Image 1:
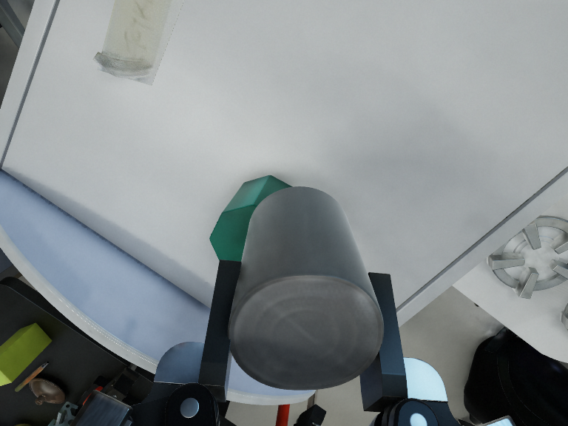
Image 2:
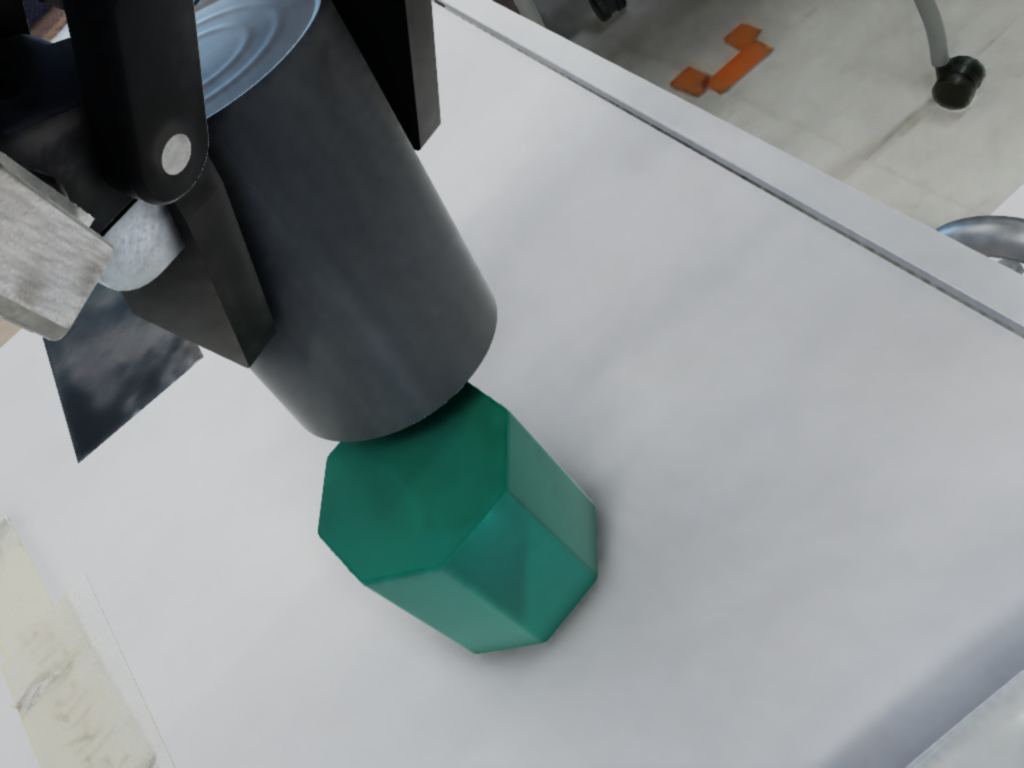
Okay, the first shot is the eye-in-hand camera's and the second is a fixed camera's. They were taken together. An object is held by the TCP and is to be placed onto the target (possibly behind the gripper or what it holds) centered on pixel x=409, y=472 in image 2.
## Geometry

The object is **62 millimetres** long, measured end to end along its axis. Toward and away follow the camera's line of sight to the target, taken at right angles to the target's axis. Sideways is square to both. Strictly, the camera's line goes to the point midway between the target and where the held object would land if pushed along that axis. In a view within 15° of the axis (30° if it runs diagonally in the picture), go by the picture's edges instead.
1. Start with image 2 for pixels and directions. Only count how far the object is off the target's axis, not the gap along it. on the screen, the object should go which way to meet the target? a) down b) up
a
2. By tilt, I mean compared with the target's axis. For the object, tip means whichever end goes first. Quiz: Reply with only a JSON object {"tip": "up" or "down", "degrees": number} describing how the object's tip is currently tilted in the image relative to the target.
{"tip": "down", "degrees": 8}
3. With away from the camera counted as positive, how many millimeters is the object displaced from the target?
20.0 mm
